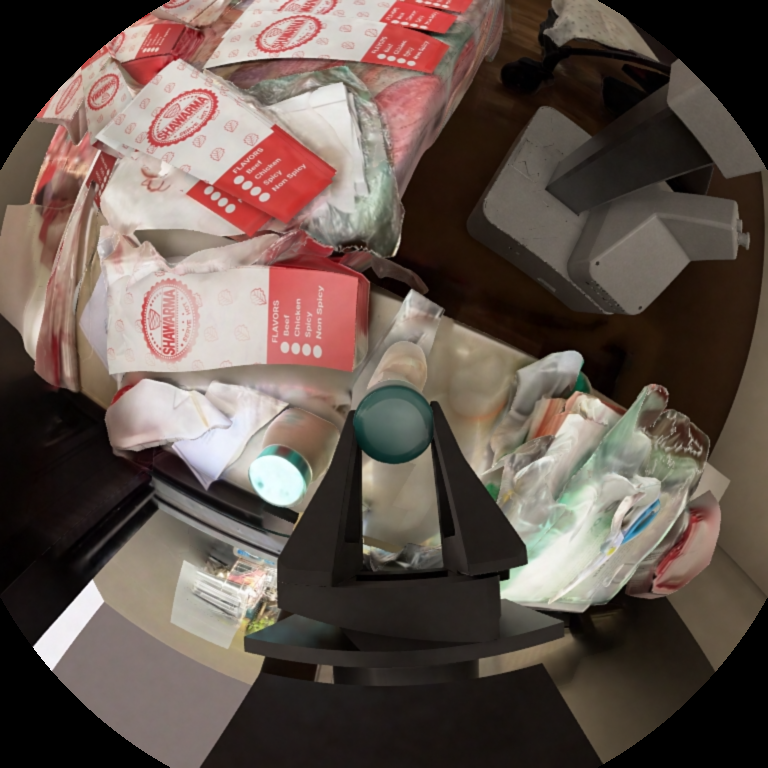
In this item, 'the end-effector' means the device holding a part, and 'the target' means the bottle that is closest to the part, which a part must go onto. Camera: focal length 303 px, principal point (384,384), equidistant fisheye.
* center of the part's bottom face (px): (393,414)
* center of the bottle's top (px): (390,402)
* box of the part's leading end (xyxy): [358, 378, 429, 447]
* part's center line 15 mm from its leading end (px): (394,422)
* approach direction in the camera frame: [0.04, -0.26, 0.97]
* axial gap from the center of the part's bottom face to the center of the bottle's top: 0.0283 m
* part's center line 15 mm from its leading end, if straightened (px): (393,426)
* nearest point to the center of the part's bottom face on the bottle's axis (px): (389,420)
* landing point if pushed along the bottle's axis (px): (393,397)
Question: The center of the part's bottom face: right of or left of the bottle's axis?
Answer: right
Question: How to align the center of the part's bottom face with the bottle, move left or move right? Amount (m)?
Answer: 0.0022 m left
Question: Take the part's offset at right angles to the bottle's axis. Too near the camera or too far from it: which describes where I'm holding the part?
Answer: Too near the camera.
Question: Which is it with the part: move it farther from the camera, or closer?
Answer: Move it farther from the camera, 3.1 mm.
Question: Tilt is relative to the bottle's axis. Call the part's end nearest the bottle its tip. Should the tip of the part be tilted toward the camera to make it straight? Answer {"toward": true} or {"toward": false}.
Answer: {"toward": true}
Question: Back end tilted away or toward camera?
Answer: toward
